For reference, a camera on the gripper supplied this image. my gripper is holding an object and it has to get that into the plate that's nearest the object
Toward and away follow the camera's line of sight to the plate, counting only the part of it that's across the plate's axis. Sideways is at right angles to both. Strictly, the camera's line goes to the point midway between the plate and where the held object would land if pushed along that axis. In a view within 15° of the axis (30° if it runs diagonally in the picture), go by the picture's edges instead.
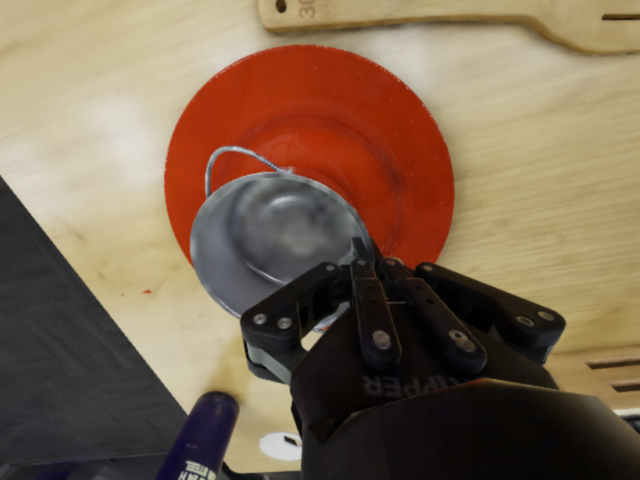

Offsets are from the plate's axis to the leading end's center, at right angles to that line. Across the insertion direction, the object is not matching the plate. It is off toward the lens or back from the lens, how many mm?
Back from the lens, 8.6 mm.
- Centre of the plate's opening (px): (305, 223)
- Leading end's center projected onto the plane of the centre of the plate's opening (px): (296, 228)
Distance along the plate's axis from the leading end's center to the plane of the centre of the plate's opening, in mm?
Can't tell exactly from this far: about 0 to 17 mm. A closer look would settle it.
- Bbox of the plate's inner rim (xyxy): [168, 51, 450, 326]
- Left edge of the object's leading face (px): (235, 211)
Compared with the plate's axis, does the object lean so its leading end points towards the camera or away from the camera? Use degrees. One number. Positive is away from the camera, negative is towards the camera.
-1
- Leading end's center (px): (294, 233)
